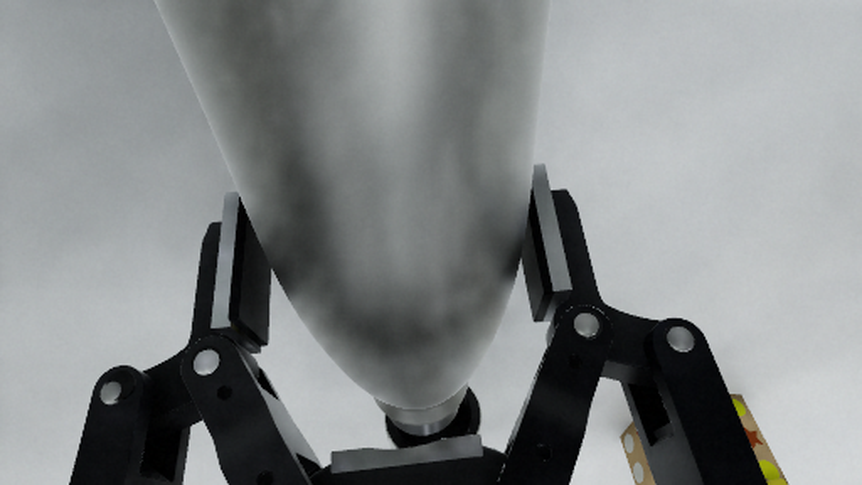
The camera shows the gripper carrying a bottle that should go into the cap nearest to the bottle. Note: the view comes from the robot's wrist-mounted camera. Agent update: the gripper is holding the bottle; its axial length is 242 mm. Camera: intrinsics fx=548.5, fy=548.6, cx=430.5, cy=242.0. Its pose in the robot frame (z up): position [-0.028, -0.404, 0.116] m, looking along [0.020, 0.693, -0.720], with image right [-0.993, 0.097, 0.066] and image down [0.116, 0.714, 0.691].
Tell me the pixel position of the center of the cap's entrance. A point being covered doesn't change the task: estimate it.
(432, 412)

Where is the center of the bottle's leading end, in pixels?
(422, 398)

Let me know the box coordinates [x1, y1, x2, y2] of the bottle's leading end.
[385, 365, 459, 435]

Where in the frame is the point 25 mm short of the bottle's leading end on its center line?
(418, 371)

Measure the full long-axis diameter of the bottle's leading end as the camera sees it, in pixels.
75 px

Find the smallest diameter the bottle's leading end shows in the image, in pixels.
70 px

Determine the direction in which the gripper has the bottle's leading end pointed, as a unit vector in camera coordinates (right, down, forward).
[0.05, 0.65, 0.76]

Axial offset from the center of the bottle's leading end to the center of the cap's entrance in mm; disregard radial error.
8.9 mm

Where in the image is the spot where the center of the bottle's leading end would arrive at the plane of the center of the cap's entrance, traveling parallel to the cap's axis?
(423, 408)

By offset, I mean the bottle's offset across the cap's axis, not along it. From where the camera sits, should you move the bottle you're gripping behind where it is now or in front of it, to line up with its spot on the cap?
In front

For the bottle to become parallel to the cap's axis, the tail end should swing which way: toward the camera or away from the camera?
away

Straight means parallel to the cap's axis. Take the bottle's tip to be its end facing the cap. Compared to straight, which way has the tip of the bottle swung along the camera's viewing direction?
Away from the camera

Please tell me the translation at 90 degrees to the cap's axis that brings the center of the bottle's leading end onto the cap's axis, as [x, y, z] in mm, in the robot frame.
[-3.8, 0.2, 2.0]

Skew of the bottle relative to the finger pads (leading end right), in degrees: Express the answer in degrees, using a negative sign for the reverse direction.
0

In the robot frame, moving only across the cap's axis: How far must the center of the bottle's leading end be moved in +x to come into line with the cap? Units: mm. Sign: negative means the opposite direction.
-3.8

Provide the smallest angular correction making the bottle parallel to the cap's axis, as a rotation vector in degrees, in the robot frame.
[5, 0, 0]

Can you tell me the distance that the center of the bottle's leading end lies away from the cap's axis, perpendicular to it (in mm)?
4.3 mm
